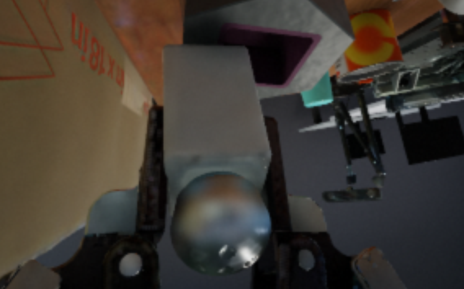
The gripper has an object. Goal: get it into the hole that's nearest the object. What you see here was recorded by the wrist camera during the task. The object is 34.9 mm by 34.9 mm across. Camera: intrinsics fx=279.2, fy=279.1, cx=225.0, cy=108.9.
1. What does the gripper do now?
Tilt the object's tail end 7 degrees to the left and 23 degrees further from the camera, pivoting on its leading end. Roll it 4 degrees clockwise, as seen from its tail end. Shift the object 25.3 mm to the right and 1.2 mm further from the camera. Then guide it straight in.
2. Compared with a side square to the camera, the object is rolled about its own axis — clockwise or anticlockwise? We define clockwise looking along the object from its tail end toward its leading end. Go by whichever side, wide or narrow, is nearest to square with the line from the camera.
clockwise
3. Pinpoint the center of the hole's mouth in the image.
(259, 60)
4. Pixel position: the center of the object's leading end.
(204, 79)
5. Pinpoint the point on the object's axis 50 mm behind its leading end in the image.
(214, 169)
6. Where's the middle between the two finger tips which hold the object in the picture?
(210, 123)
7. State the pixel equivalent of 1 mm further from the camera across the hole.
1.3
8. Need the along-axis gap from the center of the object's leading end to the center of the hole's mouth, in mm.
10.5 mm
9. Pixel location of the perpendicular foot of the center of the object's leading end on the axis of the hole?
(261, 79)
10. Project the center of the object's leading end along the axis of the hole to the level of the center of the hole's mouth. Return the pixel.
(205, 60)
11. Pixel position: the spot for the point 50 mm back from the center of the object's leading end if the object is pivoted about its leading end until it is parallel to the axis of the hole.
(200, 195)
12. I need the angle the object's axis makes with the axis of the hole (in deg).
24 degrees
